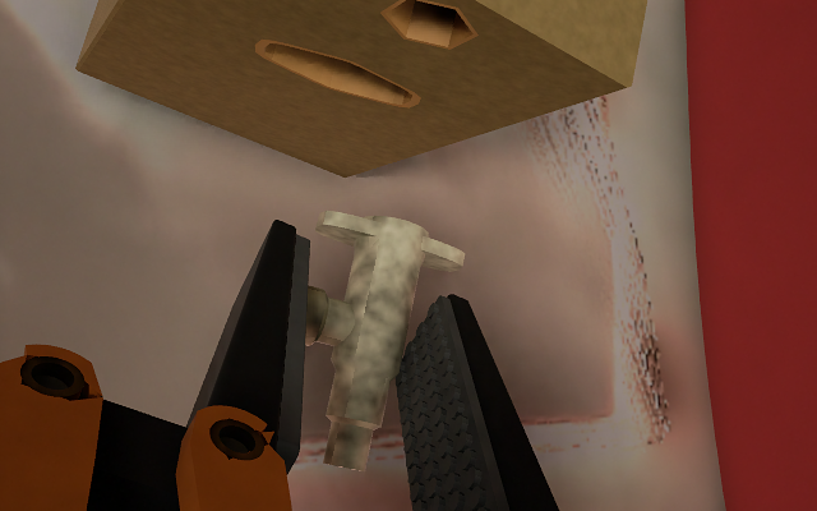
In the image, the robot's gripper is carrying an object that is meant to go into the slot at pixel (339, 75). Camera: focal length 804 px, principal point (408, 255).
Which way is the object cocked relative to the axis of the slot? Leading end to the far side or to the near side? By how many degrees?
Far side, 4°

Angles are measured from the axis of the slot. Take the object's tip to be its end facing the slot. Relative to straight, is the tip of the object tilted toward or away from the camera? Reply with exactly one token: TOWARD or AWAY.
AWAY
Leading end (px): (393, 229)
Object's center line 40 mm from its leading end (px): (354, 418)
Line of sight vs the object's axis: 73°
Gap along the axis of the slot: 30.6 mm
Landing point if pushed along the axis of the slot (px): (425, 96)
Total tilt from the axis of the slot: 4°
